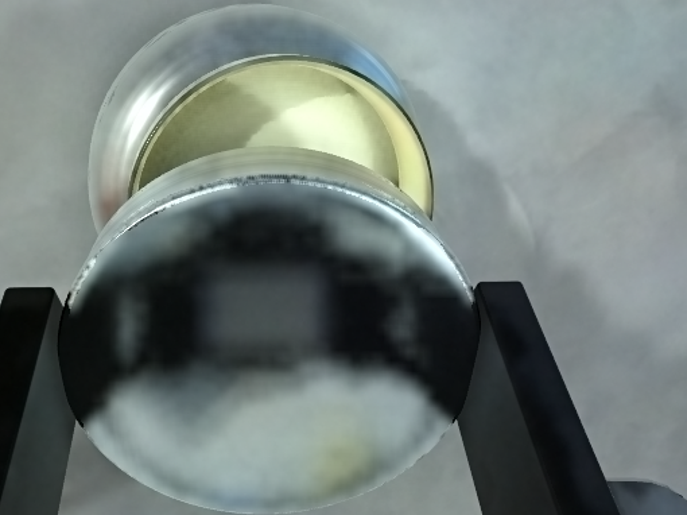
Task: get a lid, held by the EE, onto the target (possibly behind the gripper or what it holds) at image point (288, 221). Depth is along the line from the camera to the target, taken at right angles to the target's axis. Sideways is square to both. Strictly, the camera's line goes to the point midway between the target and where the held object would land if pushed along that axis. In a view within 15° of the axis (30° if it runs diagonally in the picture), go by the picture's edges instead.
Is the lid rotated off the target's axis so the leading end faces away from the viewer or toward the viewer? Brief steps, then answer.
Leading end at (269,325)
10 mm back along its center line: (272,363)
If it were straight, that would be at (281,357)
The difference has a component of 2.1 px away from the viewer
At about 5.47 px/mm, that's 2.1 / 5.47 = 0.4 mm
Its rear end leans asin(0.4 / 10) = 2° that way, so its leading end points toward the viewer
Answer: toward
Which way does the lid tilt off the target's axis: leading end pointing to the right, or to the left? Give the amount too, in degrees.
right, 10 degrees
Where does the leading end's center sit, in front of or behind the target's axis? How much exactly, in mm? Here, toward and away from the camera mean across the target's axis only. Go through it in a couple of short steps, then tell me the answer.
Leading end at (269,325), target at (288,221)
Gap along the axis ≈ 12.6 mm
Pushed straight on, it lands at (257,293)
Its miss has a component of 50.8 px away from the viewer
Scale that way ≈ 4.77 px/mm
Offset = 50.8 / 4.77 = 10.6 mm
Answer: behind, 10.6 mm
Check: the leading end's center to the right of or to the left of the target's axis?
left
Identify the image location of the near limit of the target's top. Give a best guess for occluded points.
(215,70)
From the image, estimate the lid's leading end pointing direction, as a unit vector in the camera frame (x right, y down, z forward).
[-0.04, -0.43, 0.90]
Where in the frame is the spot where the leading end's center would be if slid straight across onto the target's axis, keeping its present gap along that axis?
(304,244)
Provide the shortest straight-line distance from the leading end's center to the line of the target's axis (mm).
15.6 mm
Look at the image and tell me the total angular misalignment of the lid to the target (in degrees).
10 degrees
